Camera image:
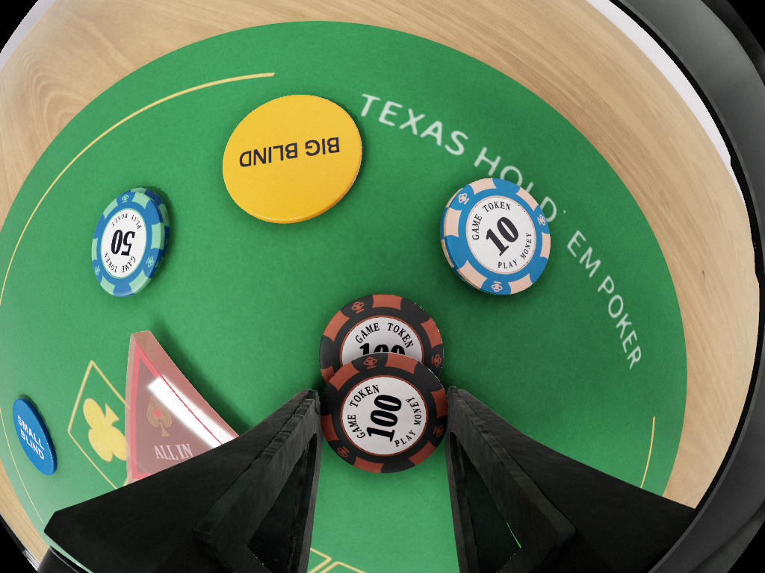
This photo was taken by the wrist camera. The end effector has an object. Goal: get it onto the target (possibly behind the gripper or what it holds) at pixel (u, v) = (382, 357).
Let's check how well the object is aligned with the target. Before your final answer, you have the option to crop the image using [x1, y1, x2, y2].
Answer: [180, 173, 580, 573]
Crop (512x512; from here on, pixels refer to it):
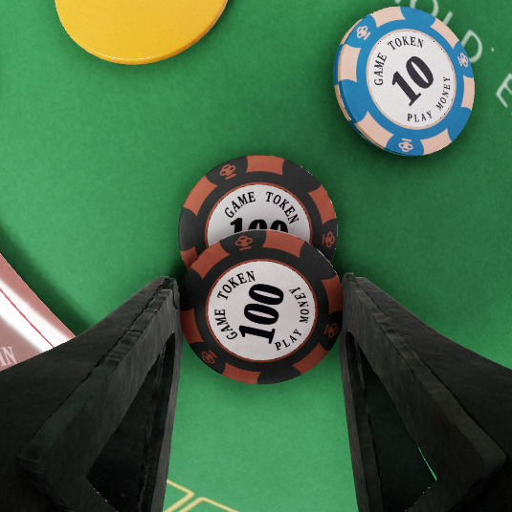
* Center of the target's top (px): [259, 236]
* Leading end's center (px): [261, 308]
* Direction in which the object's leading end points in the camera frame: [0.00, 0.11, 0.99]
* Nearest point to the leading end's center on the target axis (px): [260, 239]

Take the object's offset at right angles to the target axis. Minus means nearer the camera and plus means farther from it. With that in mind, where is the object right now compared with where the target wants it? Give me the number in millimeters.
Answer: +17.1 mm

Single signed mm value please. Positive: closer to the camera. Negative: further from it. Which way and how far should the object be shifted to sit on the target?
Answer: 17.1

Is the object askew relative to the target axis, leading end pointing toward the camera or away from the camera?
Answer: Away

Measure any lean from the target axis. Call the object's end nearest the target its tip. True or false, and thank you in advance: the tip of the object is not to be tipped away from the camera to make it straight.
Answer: True

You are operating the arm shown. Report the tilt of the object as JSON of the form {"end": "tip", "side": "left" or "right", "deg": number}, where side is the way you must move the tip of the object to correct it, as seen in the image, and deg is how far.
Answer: {"end": "tip", "side": "left", "deg": 3}

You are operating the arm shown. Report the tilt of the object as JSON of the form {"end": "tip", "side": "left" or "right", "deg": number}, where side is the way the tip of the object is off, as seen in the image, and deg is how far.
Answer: {"end": "tip", "side": "right", "deg": 3}
